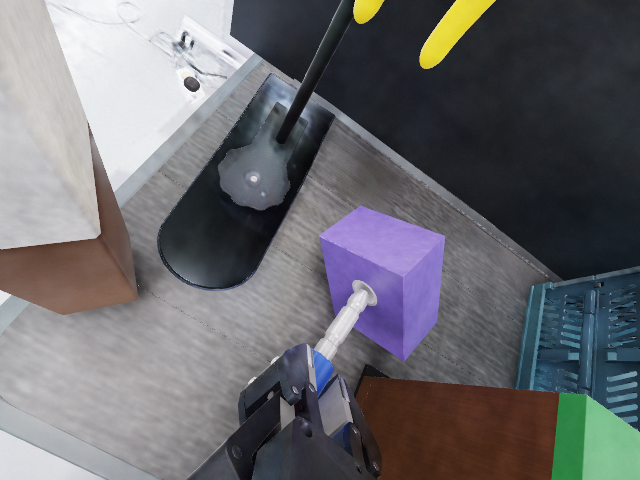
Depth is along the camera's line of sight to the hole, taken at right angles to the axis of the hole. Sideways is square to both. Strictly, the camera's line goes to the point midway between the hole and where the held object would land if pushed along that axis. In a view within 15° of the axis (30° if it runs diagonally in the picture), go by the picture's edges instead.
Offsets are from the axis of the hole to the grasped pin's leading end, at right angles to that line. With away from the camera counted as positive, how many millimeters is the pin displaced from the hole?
-4.2 mm
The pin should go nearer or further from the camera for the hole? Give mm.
Further, 4.2 mm.
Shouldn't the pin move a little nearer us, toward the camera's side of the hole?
No
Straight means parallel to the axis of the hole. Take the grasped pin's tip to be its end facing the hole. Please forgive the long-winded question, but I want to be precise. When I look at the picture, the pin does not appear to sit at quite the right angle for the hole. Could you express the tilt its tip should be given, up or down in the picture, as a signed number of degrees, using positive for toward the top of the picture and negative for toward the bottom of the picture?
-11°
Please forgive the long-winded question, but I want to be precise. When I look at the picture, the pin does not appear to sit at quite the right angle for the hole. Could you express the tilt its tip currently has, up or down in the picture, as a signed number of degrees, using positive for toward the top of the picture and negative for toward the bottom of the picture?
+11°
